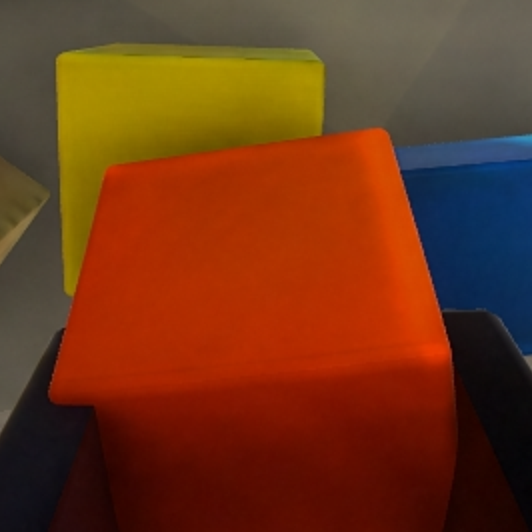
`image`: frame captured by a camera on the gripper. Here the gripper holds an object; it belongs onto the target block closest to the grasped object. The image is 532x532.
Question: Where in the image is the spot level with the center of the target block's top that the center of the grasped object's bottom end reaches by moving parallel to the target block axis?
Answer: [271, 234]
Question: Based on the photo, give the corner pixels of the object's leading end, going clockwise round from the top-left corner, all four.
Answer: [103, 161], [389, 121], [411, 334], [175, 363]
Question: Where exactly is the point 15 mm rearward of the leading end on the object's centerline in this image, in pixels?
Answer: [269, 362]
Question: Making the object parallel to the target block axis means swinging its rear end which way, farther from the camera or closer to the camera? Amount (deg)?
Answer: 21° closer
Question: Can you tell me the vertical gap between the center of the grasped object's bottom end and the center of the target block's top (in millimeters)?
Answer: 7.3
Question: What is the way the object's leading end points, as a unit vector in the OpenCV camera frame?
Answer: [-0.03, -0.55, 0.83]
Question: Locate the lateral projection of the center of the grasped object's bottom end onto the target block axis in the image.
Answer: [181, 202]
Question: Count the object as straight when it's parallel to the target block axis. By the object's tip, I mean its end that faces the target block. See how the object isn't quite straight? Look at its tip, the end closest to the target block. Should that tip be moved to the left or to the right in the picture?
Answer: Right
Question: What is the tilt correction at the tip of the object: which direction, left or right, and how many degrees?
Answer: Right, 4°
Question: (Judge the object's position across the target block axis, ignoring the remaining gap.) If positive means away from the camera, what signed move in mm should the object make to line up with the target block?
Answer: -3.8 mm
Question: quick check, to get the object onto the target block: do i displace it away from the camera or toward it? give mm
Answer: toward the camera, 3.8 mm
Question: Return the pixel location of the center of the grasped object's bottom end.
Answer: [270, 255]
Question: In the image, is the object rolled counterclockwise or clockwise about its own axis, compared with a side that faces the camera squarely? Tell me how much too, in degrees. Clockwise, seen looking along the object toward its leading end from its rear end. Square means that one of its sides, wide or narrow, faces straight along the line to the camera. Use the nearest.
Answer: 11° counterclockwise
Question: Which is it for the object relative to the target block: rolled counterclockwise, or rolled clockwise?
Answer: counterclockwise
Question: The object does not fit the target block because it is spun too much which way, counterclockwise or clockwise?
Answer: counterclockwise
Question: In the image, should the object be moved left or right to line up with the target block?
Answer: Left
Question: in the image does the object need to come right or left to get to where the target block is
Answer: left
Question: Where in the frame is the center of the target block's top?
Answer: [189, 185]
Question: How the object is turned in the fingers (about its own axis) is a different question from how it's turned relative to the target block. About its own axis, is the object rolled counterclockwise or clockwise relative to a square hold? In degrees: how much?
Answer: 10° counterclockwise
